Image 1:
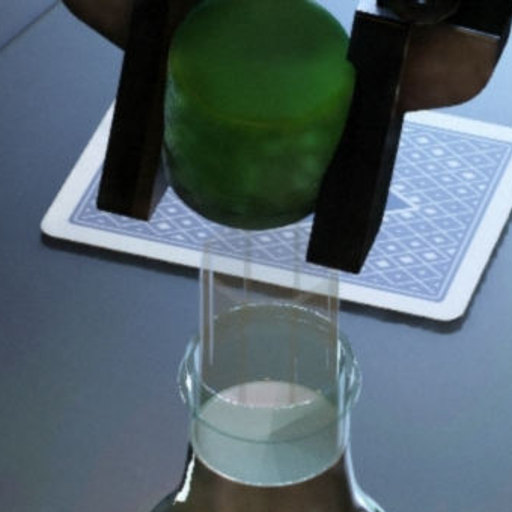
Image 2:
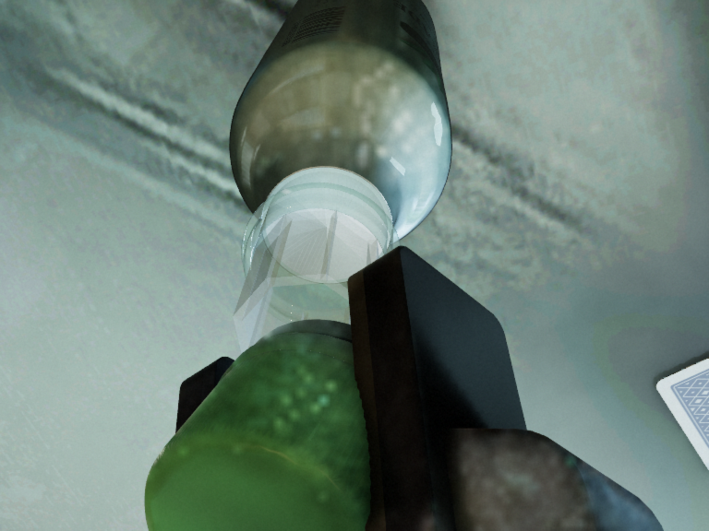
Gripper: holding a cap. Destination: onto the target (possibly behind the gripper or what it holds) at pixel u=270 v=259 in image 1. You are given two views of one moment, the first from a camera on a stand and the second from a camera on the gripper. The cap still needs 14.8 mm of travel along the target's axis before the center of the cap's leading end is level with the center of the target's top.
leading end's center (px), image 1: (251, 157)
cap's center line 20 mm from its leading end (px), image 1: (261, 68)
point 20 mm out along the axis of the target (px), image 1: (270, 146)
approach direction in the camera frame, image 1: [-0.01, 0.76, 0.65]
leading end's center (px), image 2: (333, 410)
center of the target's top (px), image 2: (306, 336)
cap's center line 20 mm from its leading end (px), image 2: (267, 524)
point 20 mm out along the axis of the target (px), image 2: (287, 437)
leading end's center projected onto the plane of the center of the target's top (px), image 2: (341, 339)
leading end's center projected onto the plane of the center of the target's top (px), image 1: (251, 240)

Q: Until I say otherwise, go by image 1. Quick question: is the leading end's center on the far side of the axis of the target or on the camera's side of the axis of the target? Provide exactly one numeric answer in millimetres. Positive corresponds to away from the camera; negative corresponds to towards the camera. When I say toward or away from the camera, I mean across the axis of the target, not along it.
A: 4.1

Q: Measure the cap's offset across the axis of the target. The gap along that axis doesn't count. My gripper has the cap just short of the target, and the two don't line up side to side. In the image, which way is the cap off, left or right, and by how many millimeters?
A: Left, 2.6 mm

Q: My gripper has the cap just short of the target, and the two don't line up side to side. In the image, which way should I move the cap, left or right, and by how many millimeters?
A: Right, 2.6 mm

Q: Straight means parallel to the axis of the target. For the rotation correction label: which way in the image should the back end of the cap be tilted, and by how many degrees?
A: Left, 4°

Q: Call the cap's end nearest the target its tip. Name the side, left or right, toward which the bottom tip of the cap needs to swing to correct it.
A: right

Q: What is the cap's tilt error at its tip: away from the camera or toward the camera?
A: The tip is off by 15° away from the camera.
